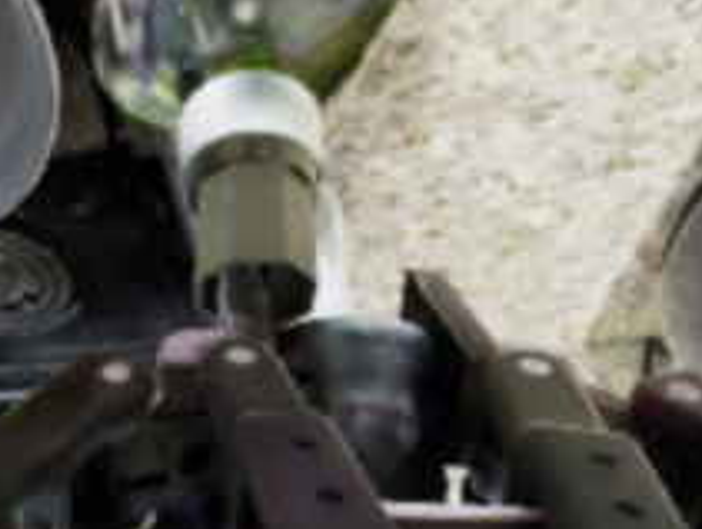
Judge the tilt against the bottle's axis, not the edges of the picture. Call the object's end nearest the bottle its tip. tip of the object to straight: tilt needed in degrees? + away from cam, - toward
+11.6°
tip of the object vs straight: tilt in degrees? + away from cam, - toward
-11.6°
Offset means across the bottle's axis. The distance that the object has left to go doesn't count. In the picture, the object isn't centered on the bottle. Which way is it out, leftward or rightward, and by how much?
Rightward, 15.9 mm
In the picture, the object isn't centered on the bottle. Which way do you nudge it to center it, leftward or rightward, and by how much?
Leftward, 15.9 mm
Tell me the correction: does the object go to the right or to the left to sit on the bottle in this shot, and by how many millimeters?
To the left, 15.9 millimeters
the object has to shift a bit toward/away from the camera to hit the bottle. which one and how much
away, 2.7 mm
